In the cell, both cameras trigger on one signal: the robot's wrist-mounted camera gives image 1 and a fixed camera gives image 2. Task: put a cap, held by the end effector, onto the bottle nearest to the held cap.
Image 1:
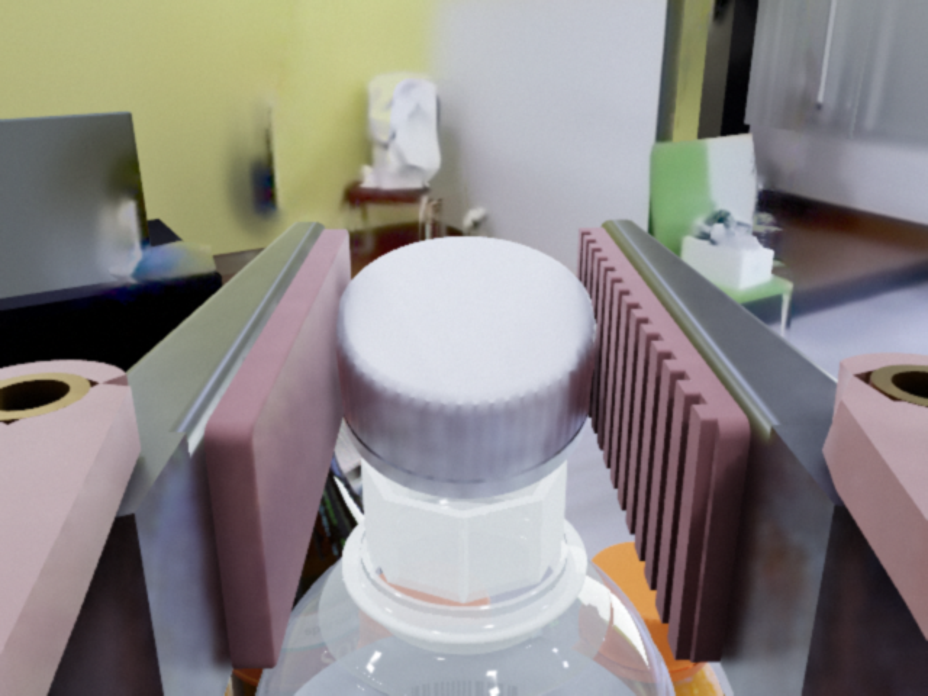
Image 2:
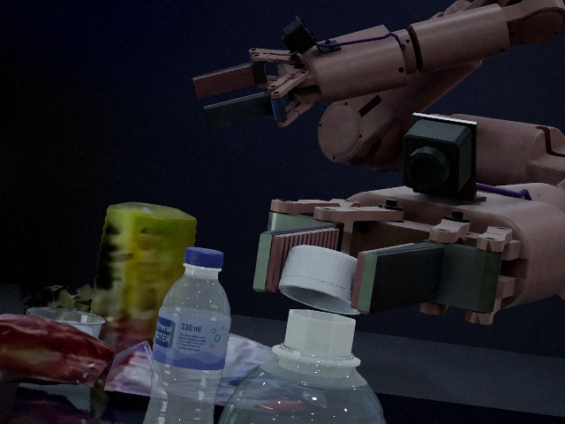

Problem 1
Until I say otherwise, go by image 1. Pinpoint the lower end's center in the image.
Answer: (465, 400)

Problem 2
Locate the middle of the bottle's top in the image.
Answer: (463, 460)

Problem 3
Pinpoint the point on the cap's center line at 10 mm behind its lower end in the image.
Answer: (465, 340)

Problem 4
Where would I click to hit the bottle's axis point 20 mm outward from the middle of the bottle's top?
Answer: (463, 305)

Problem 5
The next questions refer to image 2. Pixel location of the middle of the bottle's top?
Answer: (322, 316)

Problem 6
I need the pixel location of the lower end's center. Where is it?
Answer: (319, 299)

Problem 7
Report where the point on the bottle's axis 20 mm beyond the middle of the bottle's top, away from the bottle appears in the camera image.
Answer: (331, 260)

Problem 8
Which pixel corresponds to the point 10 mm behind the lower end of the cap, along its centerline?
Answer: (327, 272)

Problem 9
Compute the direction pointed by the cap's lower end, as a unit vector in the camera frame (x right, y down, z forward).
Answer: [-0.28, 0.93, -0.25]

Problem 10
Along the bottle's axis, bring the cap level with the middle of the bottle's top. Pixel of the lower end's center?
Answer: (317, 317)

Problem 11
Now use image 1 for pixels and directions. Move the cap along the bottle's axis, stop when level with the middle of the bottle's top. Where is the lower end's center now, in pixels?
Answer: (465, 443)

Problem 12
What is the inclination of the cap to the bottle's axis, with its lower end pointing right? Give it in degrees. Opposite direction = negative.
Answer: 0

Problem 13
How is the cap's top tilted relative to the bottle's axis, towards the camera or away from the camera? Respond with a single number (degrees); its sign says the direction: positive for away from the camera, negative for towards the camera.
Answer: -20

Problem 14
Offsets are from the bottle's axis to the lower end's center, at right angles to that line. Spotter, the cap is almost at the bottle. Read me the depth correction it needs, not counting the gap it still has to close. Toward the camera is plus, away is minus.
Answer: +4.2 mm

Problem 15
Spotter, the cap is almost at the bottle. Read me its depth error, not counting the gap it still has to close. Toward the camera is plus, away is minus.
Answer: -4.2 mm

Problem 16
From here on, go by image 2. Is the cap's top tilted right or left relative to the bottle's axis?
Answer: Right
